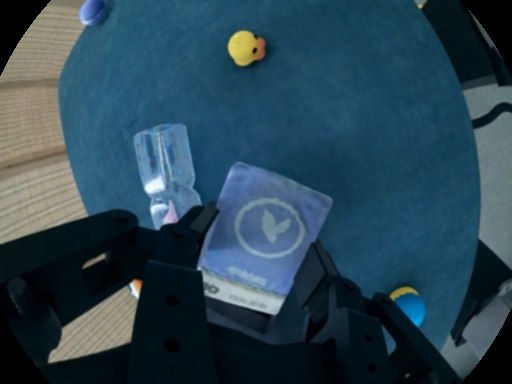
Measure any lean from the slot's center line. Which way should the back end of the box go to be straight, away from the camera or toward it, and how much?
Toward the camera, 16 degrees.

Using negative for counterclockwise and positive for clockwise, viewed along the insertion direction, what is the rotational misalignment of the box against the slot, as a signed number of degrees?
-14°
